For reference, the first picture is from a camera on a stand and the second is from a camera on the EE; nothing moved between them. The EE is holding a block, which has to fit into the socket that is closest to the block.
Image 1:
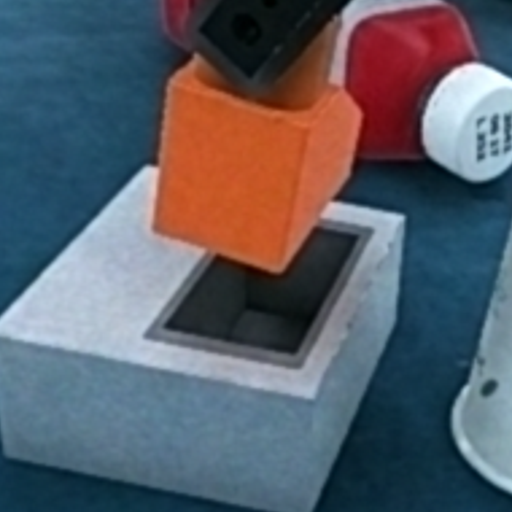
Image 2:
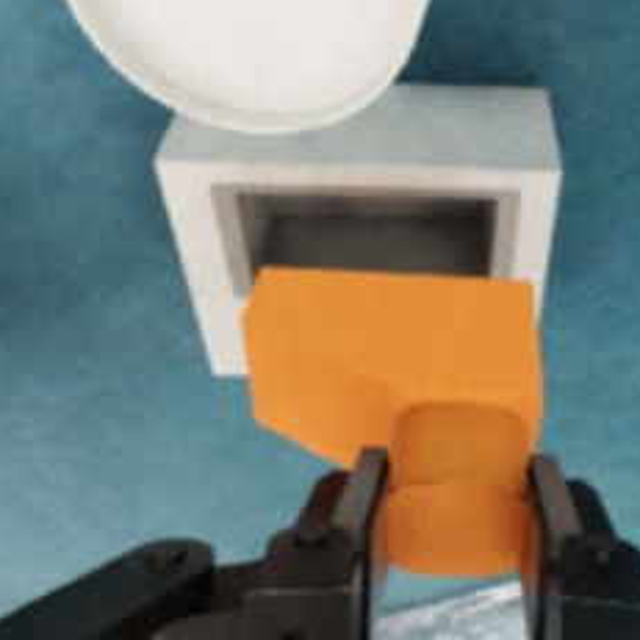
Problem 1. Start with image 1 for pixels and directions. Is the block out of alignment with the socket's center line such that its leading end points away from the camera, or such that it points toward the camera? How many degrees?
0.2° toward

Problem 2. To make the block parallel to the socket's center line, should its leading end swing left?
no

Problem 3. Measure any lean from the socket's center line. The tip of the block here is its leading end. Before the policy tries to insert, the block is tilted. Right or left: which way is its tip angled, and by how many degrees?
Left, 8.3 degrees

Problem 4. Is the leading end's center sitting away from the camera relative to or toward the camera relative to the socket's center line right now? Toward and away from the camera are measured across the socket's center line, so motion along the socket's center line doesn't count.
toward

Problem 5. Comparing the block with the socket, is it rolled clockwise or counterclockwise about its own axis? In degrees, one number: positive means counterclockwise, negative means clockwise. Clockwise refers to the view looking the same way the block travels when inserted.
-0.4
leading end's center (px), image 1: (258, 200)
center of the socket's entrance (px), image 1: (269, 278)
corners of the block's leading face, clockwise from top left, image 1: (239, 138), (349, 174), (280, 275), (148, 232)
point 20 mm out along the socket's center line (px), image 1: (270, 213)
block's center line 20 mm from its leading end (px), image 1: (270, 129)
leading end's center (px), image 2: (397, 325)
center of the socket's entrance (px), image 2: (370, 247)
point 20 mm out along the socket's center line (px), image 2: (364, 300)
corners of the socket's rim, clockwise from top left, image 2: (234, 193), (498, 198), (489, 294), (253, 291)
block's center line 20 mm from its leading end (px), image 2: (389, 384)
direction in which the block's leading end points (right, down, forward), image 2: [0.01, -0.56, 0.83]
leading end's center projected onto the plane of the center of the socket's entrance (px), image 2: (402, 249)
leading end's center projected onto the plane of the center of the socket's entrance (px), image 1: (257, 293)

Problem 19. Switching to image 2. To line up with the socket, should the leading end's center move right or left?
left

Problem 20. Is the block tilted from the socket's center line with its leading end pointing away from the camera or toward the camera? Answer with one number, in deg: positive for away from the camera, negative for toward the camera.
7.6
